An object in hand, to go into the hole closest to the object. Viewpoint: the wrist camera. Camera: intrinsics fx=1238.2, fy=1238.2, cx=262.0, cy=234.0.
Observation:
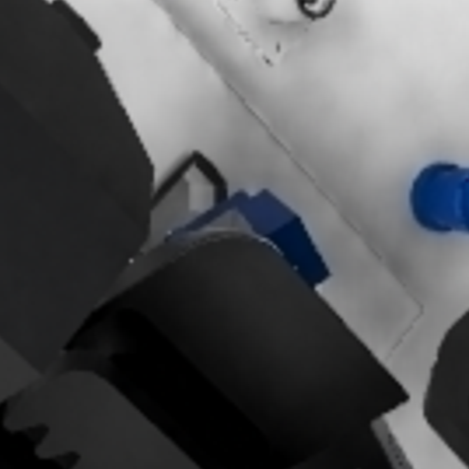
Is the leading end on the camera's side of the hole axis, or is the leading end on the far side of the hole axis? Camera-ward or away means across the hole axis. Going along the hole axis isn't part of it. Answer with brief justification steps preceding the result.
Leading end at [213, 232], hole at [179, 218]
Gap along the axis ≈ 6.1 mm
Pushed straight in, it lands at [197, 229]
Its miss has a component of 19.8 px away from the camera
Scale that way ≈ 4.98 px/mm
Offset = 19.8 / 4.98 = 4.0 mm
=> far side
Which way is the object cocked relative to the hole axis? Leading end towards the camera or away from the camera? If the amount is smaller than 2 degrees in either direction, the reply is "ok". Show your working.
Leading end at [213, 232]
10 mm back along its center line: [230, 250]
If it were straight, that would be at [240, 237]
The difference has a component of 6.3 px towards the camera
At about 5.18 px/mm, that's 6.3 / 5.18 = 1.2 mm
Its back end leans asin(1.2 / 10) = 7° that way, so its leading end points away from the camera
=> away
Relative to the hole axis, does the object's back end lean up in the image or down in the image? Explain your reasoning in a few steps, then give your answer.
Leading end at [213, 232]
10 mm back along its center line: [230, 250]
If it were straight, that would be at [240, 237]
The difference has a component of 14.3 px down in the image
At about 5.9 px/mm, that's 14.3 / 5.9 = 2.4 mm
Its back end leans asin(2.4 / 10) = 14° that way, so its leading end points up in the image
=> down
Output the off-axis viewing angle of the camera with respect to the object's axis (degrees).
25
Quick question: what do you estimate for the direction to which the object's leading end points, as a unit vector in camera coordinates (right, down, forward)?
[-0.33, -0.30, 0.90]
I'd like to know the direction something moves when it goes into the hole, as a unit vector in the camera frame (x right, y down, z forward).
[-0.49, -0.09, 0.87]
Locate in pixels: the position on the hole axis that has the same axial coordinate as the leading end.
[194, 221]
